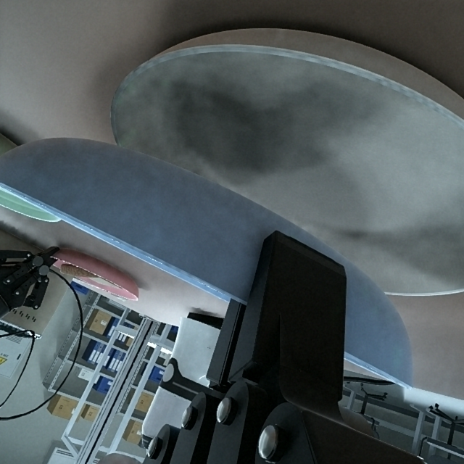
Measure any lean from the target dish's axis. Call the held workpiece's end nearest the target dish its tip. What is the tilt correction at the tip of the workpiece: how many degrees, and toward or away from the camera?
10.2° away from the camera
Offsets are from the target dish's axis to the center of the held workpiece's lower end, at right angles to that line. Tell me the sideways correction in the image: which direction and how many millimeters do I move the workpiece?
Right, 28.2 mm
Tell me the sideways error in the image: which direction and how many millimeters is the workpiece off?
Left, 28.2 mm
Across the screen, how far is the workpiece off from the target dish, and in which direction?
28.2 mm to the left
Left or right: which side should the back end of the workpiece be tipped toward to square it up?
Right
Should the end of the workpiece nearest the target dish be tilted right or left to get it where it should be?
left
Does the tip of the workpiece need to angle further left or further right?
Further left
